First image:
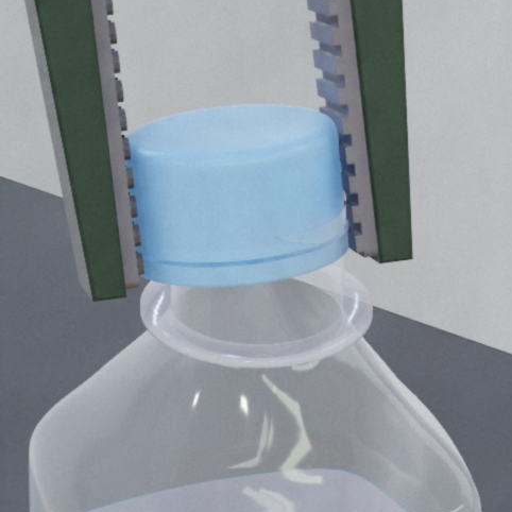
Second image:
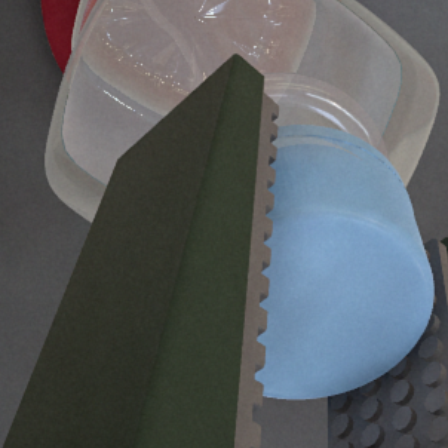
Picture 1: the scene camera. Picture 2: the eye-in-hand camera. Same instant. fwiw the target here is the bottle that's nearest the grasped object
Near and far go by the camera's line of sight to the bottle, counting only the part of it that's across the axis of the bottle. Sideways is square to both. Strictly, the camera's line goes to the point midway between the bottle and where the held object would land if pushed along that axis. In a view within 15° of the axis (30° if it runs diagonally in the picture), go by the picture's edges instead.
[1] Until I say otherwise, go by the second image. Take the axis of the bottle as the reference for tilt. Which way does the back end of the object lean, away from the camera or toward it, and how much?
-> Away from the camera, 9.2 degrees.
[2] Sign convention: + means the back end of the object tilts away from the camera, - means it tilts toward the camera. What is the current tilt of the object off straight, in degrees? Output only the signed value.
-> +9.2
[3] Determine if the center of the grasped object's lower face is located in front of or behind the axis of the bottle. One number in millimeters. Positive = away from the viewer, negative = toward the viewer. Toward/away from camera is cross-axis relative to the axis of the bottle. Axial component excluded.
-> 2.5
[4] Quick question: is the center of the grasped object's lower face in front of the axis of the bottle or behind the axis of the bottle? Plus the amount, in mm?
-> Behind, 2.5 mm
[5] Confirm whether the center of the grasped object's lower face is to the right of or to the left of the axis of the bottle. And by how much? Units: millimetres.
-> Right, 0.1 mm
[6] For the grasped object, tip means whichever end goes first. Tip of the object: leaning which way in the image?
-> Right
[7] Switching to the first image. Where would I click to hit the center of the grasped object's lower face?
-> (240, 255)
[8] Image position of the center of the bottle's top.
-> (256, 302)
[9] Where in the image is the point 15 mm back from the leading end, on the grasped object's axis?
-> (231, 155)
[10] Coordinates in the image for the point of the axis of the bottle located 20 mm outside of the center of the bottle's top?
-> (259, 178)
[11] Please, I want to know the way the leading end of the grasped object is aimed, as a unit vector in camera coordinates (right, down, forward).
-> [0.07, 0.96, 0.28]
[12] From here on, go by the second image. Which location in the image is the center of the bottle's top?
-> (279, 191)
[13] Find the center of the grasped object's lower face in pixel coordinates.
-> (296, 224)
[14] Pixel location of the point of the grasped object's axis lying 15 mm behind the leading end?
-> (307, 295)
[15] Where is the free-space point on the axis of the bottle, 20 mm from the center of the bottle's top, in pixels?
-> (307, 249)
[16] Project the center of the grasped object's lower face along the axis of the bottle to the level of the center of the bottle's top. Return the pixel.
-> (287, 205)
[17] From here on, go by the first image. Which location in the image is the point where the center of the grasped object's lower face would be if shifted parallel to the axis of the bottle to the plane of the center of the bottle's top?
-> (240, 300)
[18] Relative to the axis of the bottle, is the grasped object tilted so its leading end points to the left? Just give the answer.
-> No
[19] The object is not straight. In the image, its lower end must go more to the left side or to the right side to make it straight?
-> left
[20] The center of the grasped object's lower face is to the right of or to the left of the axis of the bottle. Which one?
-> Left
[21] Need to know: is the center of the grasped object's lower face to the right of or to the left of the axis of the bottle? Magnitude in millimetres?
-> Left, 2.4 mm
